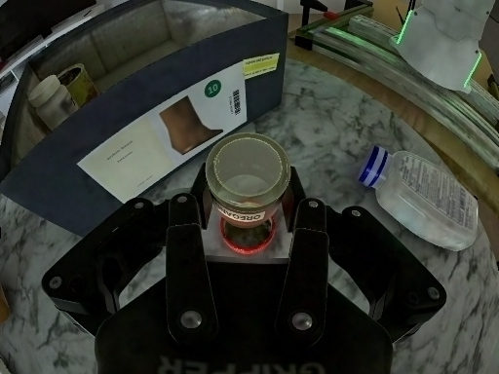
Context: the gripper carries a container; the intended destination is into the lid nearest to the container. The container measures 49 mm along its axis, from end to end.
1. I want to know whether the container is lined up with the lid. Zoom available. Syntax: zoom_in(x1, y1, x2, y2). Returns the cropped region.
zoom_in(150, 120, 310, 280)
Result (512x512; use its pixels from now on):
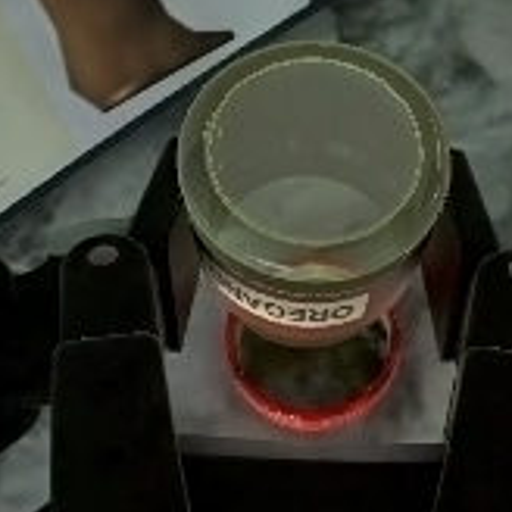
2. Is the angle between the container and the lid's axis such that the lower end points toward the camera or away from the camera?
Away
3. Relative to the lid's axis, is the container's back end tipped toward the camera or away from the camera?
Toward
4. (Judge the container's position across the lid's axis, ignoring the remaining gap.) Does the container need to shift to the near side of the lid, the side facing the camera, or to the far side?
near
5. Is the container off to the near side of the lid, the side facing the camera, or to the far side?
far
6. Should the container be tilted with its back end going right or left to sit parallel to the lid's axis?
Left
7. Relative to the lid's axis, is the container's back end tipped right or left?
Right
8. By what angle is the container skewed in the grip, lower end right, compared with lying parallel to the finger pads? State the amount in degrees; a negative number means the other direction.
0
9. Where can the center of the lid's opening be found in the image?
(312, 333)
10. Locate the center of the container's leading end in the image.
(306, 257)
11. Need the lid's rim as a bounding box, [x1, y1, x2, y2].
[231, 260, 392, 411]
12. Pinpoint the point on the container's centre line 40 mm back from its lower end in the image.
(312, 169)
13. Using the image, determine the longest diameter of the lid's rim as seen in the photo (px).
163 px
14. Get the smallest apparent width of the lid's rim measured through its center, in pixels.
151 px
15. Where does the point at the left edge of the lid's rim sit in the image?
(230, 343)
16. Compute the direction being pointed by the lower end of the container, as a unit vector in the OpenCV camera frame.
[-0.04, 0.42, 0.91]
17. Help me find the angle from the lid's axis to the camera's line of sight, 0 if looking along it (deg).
19 degrees
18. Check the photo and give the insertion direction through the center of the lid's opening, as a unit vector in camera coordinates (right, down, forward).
[0.04, 0.47, 0.88]
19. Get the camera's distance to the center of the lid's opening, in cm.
18.1 cm
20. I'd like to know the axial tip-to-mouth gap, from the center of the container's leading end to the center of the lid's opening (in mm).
28.0 mm
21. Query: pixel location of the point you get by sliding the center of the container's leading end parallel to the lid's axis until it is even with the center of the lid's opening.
(312, 304)
